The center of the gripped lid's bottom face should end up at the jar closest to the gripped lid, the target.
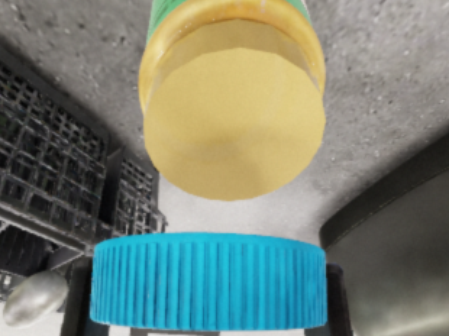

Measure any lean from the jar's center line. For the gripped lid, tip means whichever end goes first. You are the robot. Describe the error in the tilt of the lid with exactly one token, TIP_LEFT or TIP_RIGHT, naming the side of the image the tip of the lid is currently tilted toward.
TIP_RIGHT
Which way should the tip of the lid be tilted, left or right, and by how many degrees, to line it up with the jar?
Left, 3 degrees
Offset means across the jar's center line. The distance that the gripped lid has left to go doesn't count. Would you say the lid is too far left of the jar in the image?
Yes
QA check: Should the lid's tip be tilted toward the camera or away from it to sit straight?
The tip should be tilted 19° away from the camera.
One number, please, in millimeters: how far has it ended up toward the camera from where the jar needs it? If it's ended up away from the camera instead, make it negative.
-6.2 mm
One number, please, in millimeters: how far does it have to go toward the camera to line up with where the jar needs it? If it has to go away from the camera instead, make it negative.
+6.2 mm
